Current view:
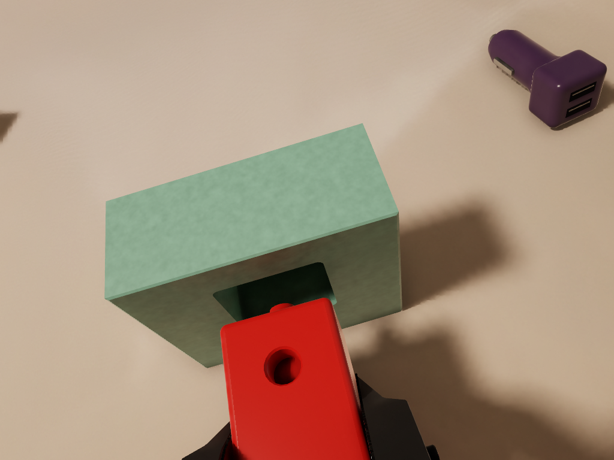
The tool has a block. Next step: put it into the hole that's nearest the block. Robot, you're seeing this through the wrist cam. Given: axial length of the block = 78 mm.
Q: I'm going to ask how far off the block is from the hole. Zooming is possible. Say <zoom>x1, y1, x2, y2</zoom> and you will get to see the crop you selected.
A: <zoom>100, 100, 460, 460</zoom>
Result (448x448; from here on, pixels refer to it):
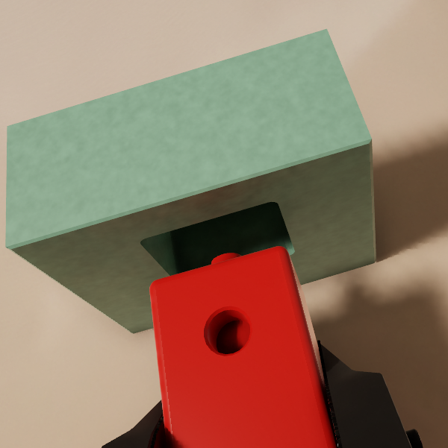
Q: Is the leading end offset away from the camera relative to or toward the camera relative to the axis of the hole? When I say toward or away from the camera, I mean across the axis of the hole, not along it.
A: toward
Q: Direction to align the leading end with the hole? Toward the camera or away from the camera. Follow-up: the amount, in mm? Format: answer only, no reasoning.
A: away, 2.4 mm
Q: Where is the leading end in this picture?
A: [226, 257]
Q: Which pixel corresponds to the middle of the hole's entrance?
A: [223, 247]
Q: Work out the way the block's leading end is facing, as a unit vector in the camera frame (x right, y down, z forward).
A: [-0.20, -0.81, 0.55]
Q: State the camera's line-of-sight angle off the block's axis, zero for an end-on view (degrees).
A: 65°
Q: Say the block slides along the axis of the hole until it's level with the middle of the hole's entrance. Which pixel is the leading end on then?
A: [223, 244]
